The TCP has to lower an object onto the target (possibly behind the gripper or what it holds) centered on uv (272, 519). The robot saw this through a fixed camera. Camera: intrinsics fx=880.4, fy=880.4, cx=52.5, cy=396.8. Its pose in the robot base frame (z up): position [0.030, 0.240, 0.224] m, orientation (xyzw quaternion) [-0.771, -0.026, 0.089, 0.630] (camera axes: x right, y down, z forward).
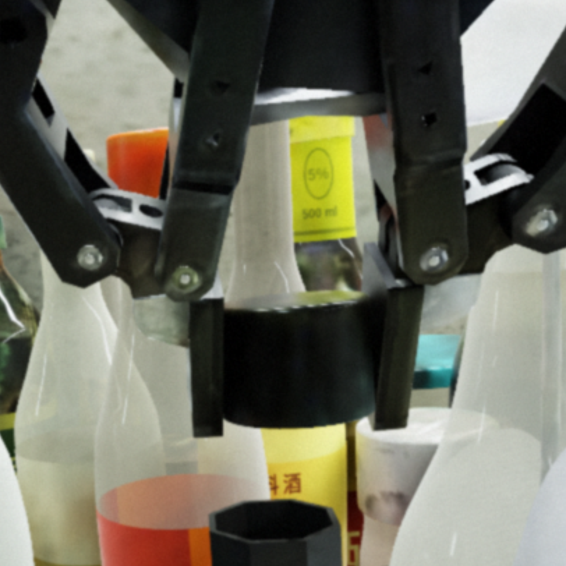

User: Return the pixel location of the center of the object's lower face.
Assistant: x=296, y=411

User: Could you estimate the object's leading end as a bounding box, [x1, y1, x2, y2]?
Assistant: [221, 395, 376, 429]

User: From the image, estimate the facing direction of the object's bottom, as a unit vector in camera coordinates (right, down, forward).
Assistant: [0.11, 0.98, 0.18]

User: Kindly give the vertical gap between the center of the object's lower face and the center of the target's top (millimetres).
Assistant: 20.1

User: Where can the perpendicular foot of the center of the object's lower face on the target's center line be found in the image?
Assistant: x=266, y=429

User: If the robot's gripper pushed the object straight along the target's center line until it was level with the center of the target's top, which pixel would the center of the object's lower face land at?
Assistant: x=301, y=496

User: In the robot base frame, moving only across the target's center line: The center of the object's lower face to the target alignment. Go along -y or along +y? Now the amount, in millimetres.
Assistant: 14.8 mm -y

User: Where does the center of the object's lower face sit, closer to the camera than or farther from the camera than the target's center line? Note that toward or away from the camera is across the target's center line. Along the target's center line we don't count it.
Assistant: Farther

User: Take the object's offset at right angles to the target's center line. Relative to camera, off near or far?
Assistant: Far

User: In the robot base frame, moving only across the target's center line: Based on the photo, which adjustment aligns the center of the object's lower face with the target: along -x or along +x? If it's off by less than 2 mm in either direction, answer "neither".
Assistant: -x

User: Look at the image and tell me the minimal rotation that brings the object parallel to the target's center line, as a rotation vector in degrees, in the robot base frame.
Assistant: [0, 0, 0]

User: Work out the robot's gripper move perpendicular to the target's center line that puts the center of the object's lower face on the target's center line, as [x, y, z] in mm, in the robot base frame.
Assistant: [-7.9, -14.8, 0.0]

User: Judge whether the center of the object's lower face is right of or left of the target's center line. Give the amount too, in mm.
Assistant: 6.6 mm right

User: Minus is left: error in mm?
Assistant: 6.6 mm

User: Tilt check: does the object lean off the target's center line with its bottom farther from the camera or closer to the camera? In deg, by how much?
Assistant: 0 degrees

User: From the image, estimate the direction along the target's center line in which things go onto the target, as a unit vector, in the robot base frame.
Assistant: [0.00, 0.00, -1.00]

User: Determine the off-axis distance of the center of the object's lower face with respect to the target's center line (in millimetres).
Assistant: 16.8
